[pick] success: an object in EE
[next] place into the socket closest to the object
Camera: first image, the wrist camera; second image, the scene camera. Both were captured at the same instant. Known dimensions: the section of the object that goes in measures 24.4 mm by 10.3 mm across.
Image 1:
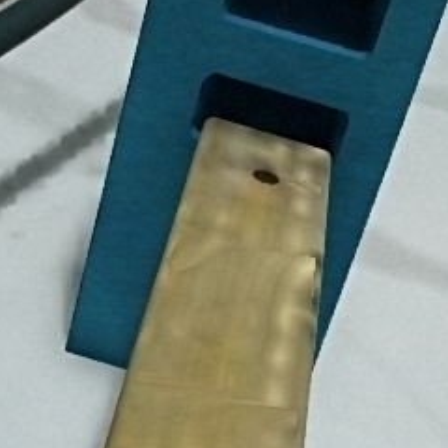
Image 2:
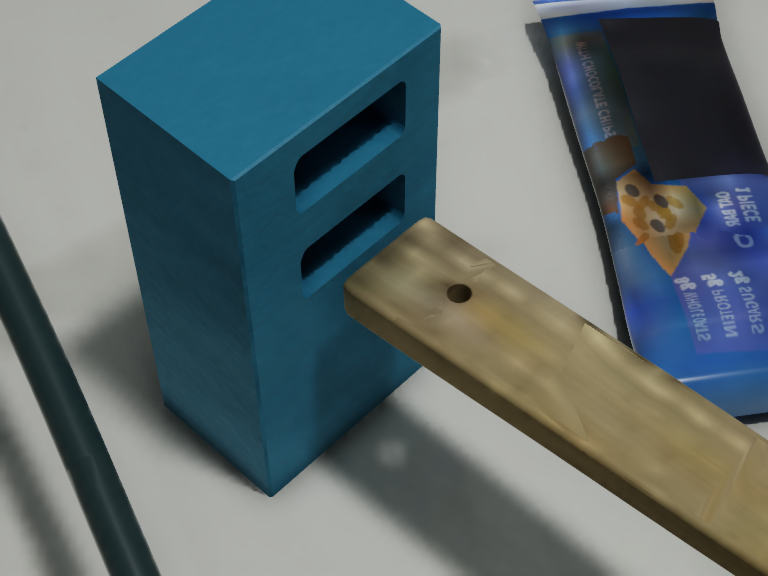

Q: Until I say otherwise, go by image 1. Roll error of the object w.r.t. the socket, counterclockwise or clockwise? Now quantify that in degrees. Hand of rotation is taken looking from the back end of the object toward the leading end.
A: 0°
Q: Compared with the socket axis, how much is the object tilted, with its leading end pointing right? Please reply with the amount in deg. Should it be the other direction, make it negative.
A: -1
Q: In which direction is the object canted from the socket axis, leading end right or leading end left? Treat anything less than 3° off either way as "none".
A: none
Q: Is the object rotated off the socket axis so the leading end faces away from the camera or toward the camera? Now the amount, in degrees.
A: away, 2°
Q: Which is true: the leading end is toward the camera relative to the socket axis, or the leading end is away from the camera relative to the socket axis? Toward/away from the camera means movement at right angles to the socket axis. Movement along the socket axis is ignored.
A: away
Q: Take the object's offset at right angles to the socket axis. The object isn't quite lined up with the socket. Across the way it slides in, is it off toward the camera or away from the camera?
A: away
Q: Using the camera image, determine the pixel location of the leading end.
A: (263, 152)
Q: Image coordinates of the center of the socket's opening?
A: (268, 125)
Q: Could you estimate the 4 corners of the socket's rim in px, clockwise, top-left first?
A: (205, 70), (352, 113), (329, 179), (187, 136)
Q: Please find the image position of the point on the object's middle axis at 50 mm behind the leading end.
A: (230, 299)
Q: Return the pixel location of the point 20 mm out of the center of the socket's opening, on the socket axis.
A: (255, 174)
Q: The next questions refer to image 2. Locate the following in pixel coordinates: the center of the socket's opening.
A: (354, 235)
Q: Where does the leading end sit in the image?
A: (382, 261)
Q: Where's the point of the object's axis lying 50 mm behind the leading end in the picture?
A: (583, 402)
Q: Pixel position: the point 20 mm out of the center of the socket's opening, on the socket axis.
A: (428, 291)
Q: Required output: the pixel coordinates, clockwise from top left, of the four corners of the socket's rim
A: (299, 253), (405, 170), (404, 219), (303, 301)
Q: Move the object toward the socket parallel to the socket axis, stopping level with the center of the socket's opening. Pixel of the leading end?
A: (356, 241)
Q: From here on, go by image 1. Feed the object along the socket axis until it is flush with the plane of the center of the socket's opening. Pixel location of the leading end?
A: (267, 135)
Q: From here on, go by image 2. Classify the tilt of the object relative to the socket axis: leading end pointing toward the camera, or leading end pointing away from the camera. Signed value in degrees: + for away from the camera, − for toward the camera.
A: 1
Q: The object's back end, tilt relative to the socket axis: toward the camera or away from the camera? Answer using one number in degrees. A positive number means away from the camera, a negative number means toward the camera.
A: -1
